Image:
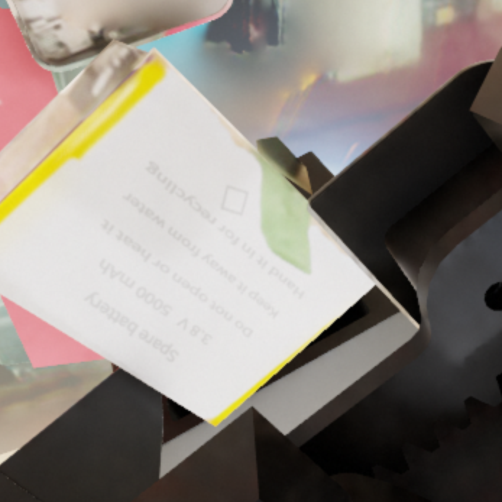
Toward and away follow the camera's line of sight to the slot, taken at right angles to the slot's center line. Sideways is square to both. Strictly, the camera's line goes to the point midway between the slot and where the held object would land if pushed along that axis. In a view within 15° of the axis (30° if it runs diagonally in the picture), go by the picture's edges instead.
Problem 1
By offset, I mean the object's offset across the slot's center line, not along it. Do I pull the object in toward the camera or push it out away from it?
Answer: Push it out away from the camera, 12.2 mm.
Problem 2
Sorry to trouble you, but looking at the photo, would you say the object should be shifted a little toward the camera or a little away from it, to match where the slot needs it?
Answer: away
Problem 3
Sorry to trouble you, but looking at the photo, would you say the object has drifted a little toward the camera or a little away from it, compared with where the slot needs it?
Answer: toward
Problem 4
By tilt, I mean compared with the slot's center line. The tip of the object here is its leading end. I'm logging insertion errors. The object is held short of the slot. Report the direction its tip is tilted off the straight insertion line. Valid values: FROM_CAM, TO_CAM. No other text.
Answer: TO_CAM
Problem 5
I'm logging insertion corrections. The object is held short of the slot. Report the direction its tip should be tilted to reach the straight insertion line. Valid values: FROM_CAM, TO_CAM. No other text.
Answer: FROM_CAM
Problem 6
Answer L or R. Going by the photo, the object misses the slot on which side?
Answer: R
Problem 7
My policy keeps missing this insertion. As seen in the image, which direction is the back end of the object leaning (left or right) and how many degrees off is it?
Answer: Left, 18 degrees
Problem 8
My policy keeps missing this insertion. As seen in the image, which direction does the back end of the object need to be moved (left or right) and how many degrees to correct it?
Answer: Right, 18 degrees
